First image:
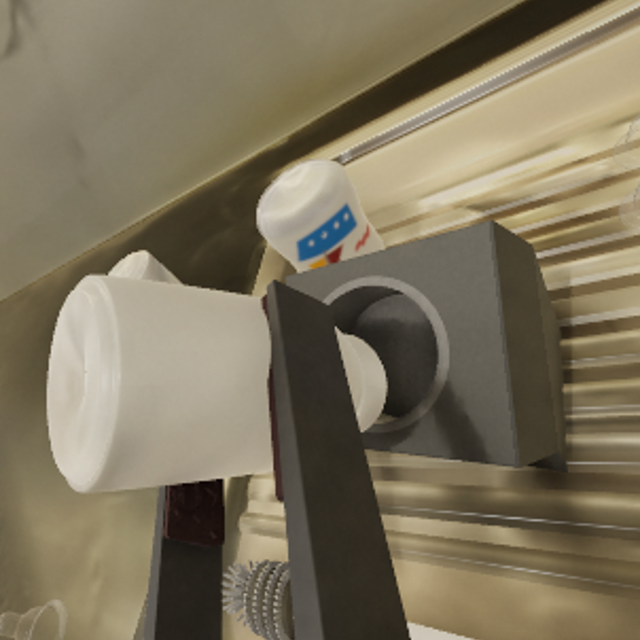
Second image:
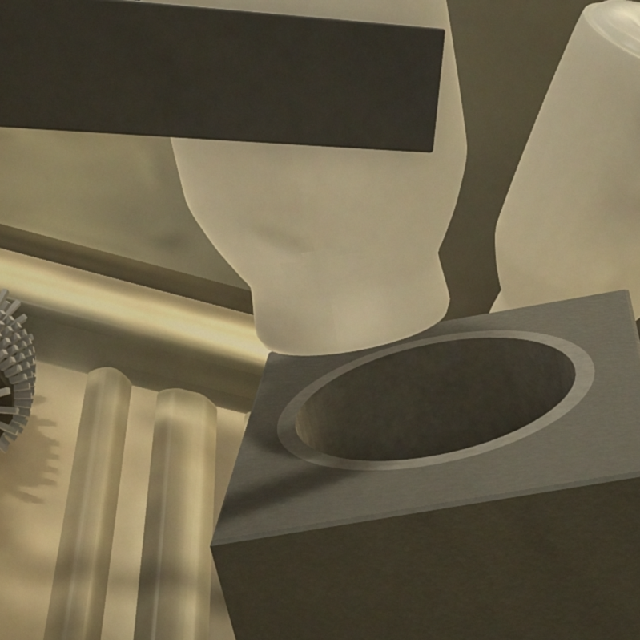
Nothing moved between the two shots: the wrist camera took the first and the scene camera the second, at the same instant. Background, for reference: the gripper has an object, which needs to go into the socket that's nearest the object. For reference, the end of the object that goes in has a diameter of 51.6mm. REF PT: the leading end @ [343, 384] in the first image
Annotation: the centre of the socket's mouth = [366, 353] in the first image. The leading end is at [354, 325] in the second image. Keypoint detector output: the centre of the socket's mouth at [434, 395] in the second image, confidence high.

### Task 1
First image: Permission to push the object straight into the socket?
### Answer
Not yet. Swing the object's tail end 5 degrees closer to the camera, pivoting on its leading end. Shift the object 12 mm up in the image. Then slide it straight in.

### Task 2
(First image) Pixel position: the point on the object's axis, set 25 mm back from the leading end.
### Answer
[294, 383]

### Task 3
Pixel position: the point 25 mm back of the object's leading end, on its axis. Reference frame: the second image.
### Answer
[330, 196]

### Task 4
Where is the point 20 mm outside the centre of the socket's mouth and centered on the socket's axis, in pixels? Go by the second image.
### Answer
[413, 298]

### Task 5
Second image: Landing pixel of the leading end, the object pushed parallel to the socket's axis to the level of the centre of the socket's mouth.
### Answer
[373, 405]

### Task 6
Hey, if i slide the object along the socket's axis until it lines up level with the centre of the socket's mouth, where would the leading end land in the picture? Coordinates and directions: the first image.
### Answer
[368, 383]
